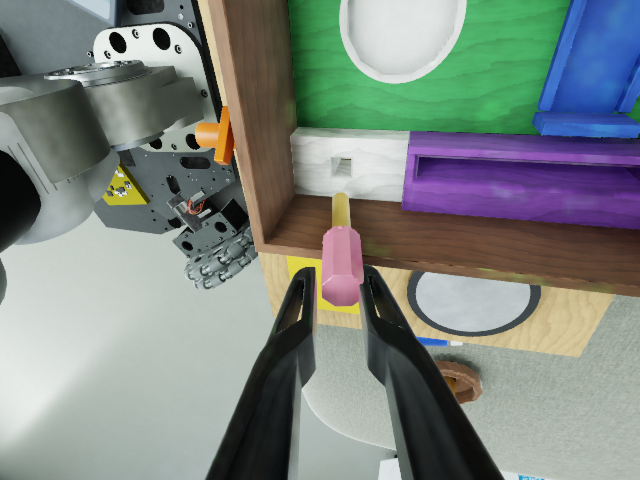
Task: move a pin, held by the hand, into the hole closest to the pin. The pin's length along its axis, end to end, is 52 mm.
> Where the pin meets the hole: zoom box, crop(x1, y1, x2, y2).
crop(280, 140, 400, 260)
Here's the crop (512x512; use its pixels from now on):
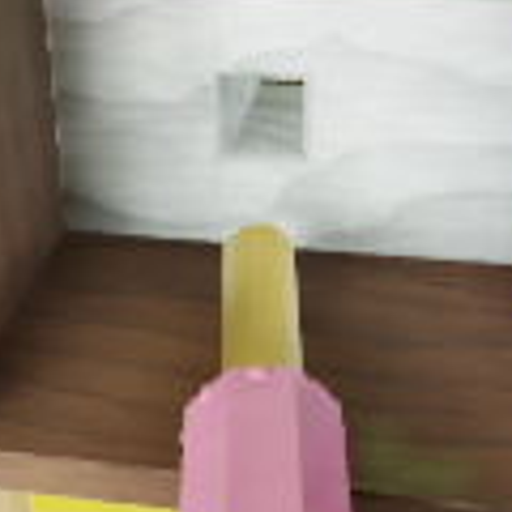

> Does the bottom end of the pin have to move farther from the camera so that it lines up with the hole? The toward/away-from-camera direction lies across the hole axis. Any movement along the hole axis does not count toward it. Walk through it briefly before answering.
Leading end at [258, 239], hole at [264, 120]
Gap along the axis ≈ 8.7 mm
Pushed straight in, it lands at [275, 194]
Its miss has a component of 64.1 px farther from the camera
Scale that way ≈ 9.83 px/mm
Offset = 64.1 / 9.83 = 6.5 mm
=> No

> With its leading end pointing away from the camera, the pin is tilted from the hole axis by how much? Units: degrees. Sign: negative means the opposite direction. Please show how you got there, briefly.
Leading end at [258, 239]
30 mm back along its center line: [263, 434]
If it were straight, that would be at [181, 435]
The difference has a component of 26.9 px closer to the camera
At about 10.89 px/mm, that's 26.9 / 10.89 = 2.5 mm
Its back end leans asin(2.5 / 30) = 5° that way, so its leading end points farther from the camera
=> 5

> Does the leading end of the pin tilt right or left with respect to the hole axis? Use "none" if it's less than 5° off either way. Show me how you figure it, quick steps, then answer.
Leading end at [258, 239]
30 mm back along its center line: [263, 434]
If it were straight, that would be at [181, 435]
The difference has a component of 74.4 px right
At about 13.82 px/mm, that's 74.4 / 13.82 = 5.4 mm
Its back end leans asin(5.4 / 30) = 10° that way, so its leading end points left
=> Left

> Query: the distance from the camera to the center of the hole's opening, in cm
13.5 cm

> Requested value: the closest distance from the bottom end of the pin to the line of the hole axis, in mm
7.4
